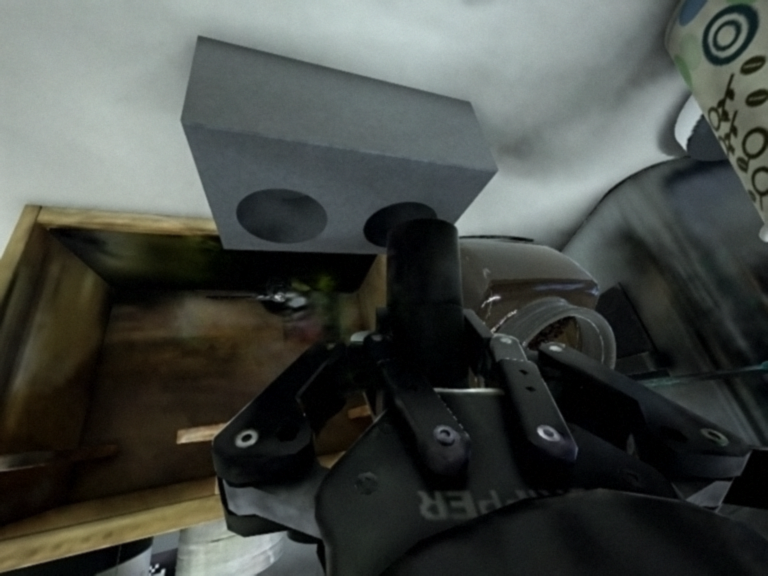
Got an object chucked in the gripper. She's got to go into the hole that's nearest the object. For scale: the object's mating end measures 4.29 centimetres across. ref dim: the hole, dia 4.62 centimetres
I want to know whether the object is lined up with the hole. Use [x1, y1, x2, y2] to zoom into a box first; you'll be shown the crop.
[270, 110, 550, 390]
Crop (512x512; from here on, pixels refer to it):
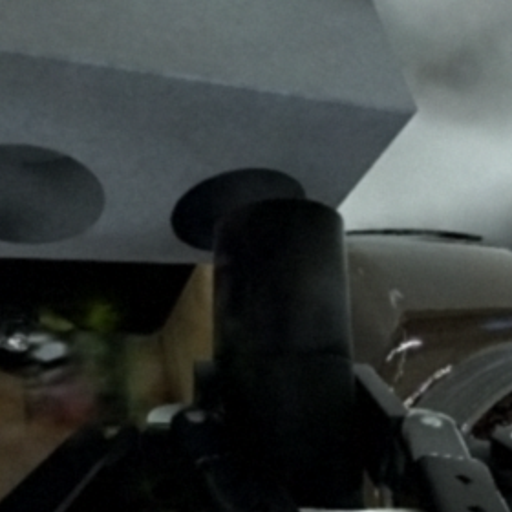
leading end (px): (277, 228)
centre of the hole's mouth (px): (238, 215)
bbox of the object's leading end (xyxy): [213, 196, 344, 253]
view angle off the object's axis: 65°
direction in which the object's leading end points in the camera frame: [0.01, -0.97, 0.26]
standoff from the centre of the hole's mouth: 8.0 mm
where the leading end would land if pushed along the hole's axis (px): (273, 209)
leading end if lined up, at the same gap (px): (242, 234)
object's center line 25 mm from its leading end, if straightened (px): (293, 295)
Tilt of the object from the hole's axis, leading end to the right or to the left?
right
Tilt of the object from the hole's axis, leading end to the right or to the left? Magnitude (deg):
right, 10°
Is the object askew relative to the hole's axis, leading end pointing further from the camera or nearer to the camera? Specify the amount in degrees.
nearer, 7°
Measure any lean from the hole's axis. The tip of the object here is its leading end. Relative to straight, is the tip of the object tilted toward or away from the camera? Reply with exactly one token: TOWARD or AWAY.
TOWARD
